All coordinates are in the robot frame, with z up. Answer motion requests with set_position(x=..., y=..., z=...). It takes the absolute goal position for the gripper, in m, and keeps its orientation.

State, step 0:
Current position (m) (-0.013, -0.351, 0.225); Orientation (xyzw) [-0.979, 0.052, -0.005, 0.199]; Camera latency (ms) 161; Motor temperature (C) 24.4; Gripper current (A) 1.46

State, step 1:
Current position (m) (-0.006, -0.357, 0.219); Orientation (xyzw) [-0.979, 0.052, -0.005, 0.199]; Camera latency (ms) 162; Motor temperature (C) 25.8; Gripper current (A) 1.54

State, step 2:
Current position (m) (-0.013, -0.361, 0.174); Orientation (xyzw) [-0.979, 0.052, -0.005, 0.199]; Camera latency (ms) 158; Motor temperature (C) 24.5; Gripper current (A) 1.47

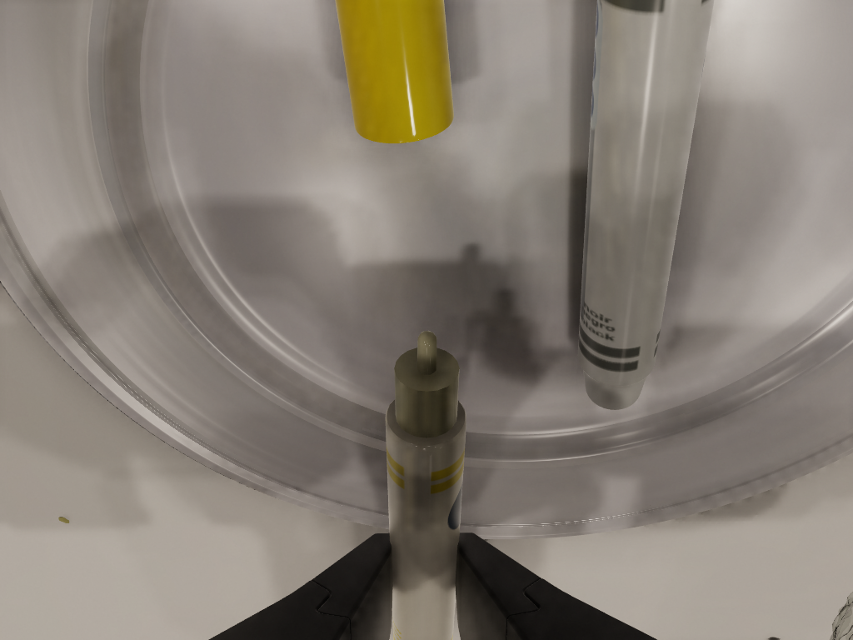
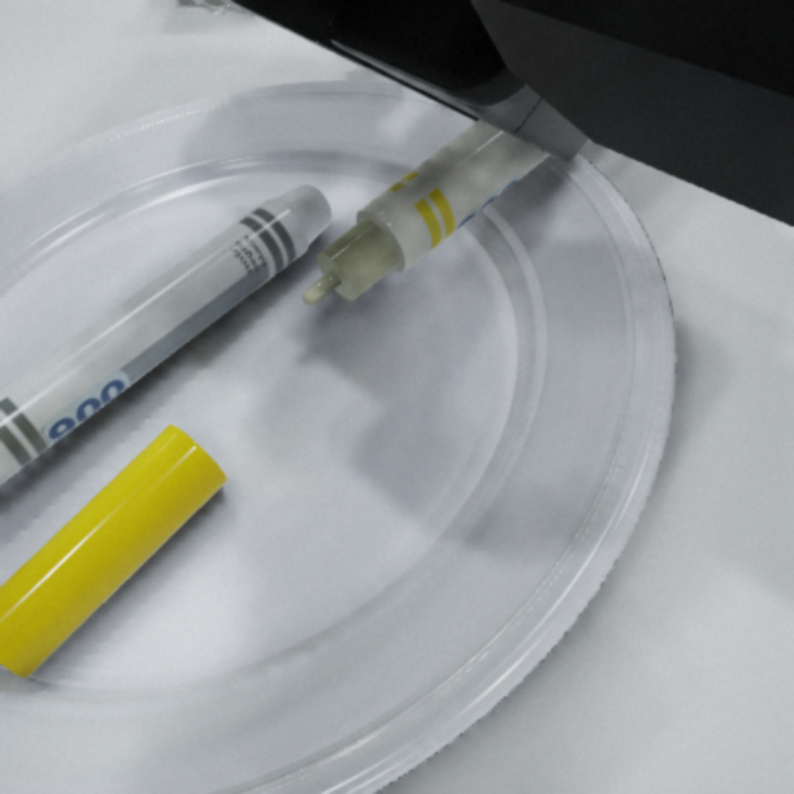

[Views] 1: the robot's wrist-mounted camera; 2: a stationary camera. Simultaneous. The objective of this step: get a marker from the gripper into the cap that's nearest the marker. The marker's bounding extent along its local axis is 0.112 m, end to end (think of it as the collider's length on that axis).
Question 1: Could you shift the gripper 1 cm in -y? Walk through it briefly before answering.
Now at (-0.013, -0.361, 0.174)
Move by (0.000, -0.010, 0.000)
x: -0.013 + 0.000 = -0.013
y: -0.361 - 0.010 = -0.371
z: 0.174 + 0.000 = 0.174
Answer: set_position(x=-0.013, y=-0.371, z=0.174)
